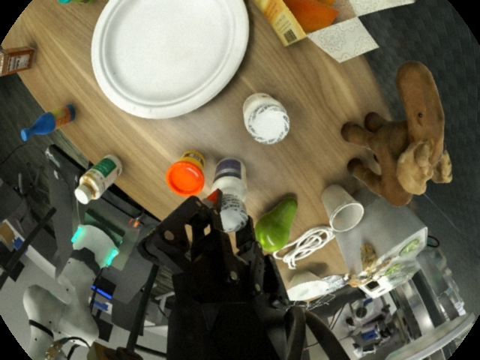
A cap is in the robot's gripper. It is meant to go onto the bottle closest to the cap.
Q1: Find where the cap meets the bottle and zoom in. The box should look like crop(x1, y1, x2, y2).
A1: crop(200, 150, 300, 250)
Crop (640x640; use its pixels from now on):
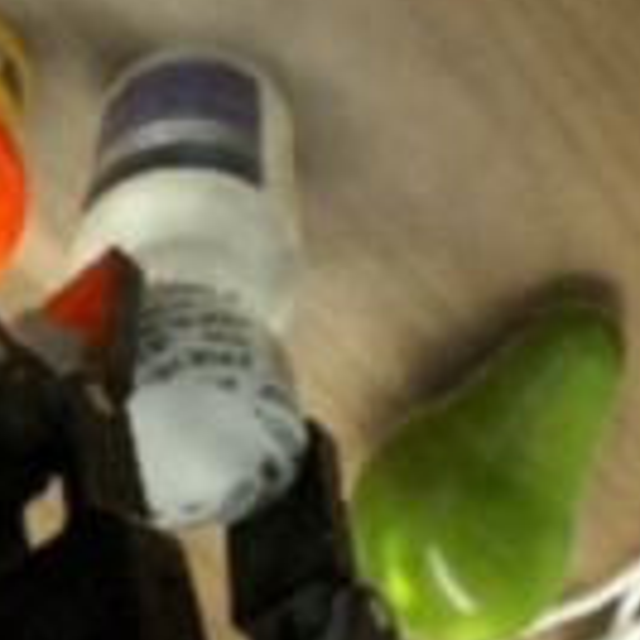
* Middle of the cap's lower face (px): [181, 378]
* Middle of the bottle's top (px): [182, 346]
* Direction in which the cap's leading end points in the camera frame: [-0.02, -0.51, 0.86]
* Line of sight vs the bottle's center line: 39 degrees
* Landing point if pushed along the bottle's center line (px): [184, 325]

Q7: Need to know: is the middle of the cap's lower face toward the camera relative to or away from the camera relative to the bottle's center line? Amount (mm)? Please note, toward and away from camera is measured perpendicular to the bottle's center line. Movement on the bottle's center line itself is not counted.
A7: 5.0 mm toward

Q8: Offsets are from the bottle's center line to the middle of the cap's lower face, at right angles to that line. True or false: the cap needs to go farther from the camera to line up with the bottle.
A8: True

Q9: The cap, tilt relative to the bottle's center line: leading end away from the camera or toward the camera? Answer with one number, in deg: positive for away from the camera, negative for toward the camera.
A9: +1
